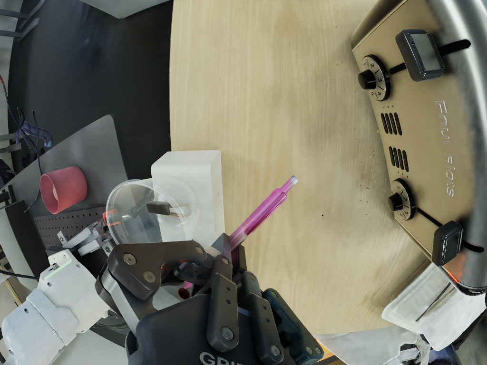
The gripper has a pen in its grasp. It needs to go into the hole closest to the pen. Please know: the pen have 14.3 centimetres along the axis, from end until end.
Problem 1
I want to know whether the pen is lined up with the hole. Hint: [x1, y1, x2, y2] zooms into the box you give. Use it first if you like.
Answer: [130, 240, 230, 340]
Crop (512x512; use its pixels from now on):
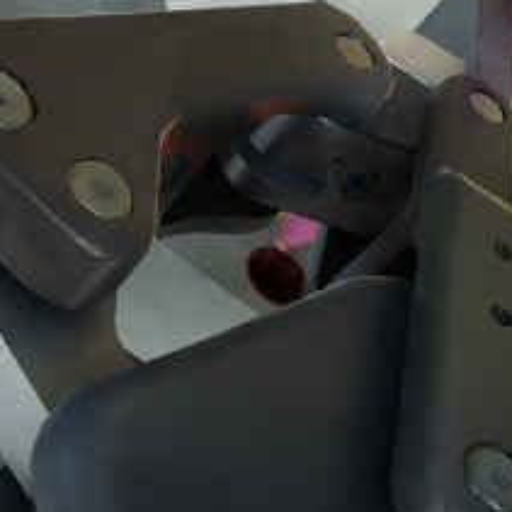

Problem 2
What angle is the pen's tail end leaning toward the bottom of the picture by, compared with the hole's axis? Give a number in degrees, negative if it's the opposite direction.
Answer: -2.1

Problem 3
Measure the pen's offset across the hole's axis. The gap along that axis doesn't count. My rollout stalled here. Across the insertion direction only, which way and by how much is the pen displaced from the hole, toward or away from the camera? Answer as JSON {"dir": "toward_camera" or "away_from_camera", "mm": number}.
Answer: {"dir": "away_from_camera", "mm": 3.0}

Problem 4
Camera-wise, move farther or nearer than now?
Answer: Nearer
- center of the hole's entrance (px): (277, 276)
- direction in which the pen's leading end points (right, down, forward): [-0.65, 0.72, 0.23]

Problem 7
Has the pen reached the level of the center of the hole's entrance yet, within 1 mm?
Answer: no
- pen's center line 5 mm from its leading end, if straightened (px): (294, 234)
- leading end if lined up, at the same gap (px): (286, 269)
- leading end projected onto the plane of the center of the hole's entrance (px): (272, 252)
